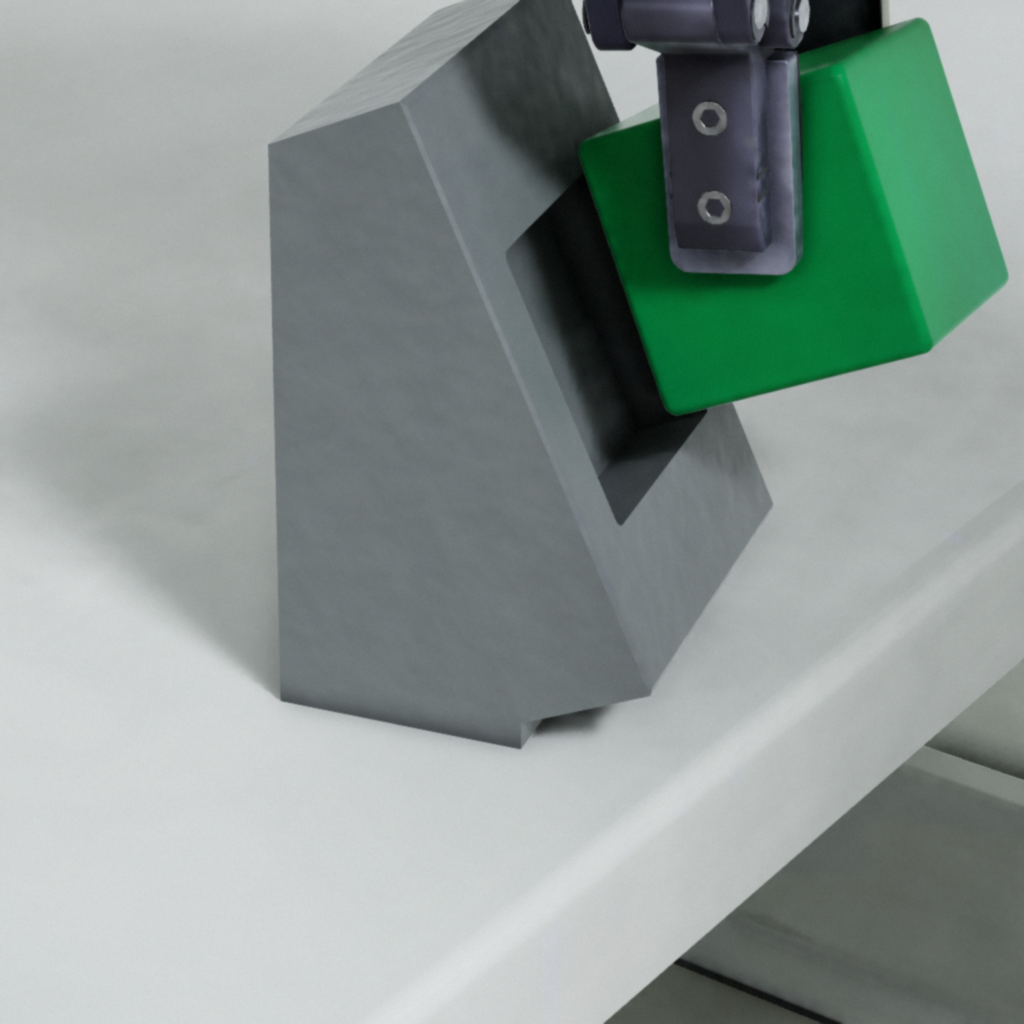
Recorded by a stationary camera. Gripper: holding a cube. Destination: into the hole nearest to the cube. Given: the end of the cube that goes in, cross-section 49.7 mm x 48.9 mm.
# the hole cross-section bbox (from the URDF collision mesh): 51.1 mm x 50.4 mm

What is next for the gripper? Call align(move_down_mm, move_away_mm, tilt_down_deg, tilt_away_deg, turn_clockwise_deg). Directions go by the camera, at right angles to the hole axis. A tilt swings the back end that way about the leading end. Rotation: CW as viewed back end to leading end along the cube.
align(11.3, -21.1, 0, 1, -8)
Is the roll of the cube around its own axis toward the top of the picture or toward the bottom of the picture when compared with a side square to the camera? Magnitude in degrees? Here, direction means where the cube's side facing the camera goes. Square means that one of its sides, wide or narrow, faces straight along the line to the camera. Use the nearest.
Down, 7 degrees
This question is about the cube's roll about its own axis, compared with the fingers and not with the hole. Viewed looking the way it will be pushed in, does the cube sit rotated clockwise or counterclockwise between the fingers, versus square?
clockwise
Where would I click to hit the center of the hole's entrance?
(611, 335)
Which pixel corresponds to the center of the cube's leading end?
(671, 251)
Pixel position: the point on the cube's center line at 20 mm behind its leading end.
(772, 222)
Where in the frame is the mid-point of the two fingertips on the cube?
(786, 227)
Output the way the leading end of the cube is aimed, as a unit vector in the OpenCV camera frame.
[-0.85, 0.21, 0.48]
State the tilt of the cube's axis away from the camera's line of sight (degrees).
65 degrees
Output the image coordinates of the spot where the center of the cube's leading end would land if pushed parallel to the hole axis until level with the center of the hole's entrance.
(643, 259)
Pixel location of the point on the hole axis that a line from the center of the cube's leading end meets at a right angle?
(640, 327)
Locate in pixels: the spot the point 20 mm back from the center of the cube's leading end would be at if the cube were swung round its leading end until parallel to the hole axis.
(773, 222)
